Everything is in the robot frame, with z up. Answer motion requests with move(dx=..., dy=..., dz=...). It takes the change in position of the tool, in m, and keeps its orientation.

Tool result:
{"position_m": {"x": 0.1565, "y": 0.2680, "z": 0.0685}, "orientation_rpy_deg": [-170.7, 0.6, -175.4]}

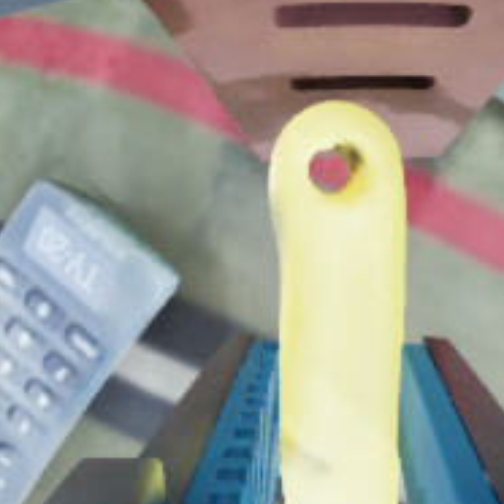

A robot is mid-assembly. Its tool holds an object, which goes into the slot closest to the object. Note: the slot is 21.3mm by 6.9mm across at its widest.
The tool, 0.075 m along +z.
move(dx=0.0000, dy=0.0000, dz=0.0750)
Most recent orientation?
[-170.7, 0.6, -175.4]
